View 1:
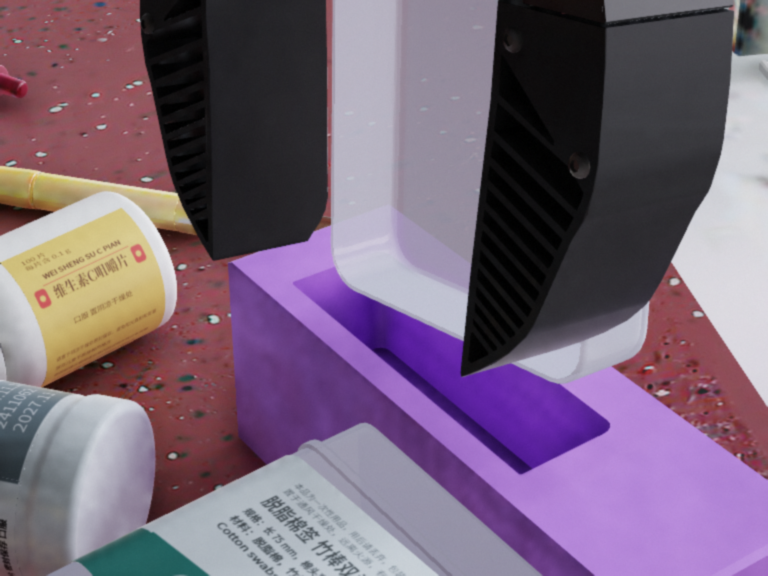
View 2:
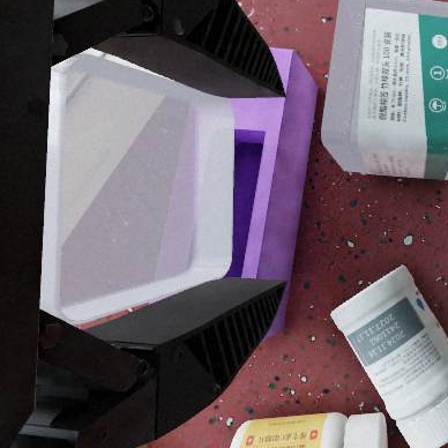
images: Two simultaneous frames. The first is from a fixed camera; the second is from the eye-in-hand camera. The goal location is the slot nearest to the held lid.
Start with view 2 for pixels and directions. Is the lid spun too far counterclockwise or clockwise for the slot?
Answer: Counterclockwise
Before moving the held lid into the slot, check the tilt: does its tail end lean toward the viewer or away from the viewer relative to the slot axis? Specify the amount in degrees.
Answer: Away, 6°
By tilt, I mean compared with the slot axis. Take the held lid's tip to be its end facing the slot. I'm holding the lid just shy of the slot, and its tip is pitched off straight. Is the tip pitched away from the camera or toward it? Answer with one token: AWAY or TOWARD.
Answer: TOWARD
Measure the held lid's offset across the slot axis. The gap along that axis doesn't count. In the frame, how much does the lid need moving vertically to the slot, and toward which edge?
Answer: 9 mm, toward the bottom edge
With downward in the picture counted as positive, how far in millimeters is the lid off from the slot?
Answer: -9 mm
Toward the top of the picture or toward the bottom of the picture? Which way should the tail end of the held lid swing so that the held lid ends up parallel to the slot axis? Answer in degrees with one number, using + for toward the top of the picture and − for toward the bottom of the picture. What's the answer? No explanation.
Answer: +11
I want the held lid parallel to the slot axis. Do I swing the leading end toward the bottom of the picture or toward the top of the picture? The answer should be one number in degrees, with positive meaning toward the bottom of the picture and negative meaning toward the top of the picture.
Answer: +11
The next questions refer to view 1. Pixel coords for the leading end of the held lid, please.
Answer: x=479, y=323
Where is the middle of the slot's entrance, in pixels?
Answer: x=444, y=351
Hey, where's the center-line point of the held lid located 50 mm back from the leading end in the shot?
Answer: x=490, y=64
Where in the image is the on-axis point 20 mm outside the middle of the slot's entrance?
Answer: x=446, y=265
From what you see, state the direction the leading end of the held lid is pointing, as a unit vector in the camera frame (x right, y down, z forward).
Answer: [-0.02, 0.93, 0.36]
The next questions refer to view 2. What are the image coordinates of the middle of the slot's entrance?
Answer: x=224, y=214
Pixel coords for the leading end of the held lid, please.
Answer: x=213, y=187
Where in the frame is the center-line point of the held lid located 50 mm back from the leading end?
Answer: x=107, y=187
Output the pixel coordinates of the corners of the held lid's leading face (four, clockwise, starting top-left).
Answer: x=196, y=110, x=235, y=109, x=232, y=266, x=192, y=265
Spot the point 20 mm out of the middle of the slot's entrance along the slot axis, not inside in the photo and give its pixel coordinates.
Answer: x=201, y=209
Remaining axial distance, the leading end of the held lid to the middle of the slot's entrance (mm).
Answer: 12 mm
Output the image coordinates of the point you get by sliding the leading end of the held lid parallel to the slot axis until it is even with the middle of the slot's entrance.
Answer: x=226, y=191
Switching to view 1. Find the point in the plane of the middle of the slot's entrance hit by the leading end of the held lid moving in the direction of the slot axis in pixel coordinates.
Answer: x=477, y=374
